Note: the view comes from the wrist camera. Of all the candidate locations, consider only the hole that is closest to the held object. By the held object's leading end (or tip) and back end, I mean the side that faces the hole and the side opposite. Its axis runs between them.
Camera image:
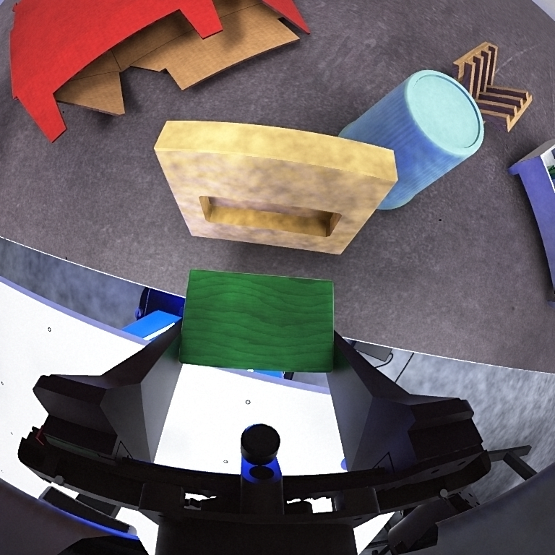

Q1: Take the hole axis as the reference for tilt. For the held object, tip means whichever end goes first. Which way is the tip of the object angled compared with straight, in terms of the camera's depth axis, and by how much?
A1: Away from the camera, 2°

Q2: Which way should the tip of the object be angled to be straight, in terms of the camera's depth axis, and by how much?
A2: Toward the camera, 2°

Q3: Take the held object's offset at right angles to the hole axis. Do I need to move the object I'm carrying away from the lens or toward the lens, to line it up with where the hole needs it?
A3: I need to move it toward the lens.

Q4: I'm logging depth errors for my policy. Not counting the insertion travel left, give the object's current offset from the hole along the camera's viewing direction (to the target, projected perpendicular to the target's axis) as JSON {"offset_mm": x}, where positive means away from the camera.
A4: {"offset_mm": 9.2}

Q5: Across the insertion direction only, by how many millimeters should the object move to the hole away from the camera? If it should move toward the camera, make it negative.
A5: -9.2 mm

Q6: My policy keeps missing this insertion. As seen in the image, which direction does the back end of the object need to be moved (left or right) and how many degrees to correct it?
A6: Left, 3 degrees
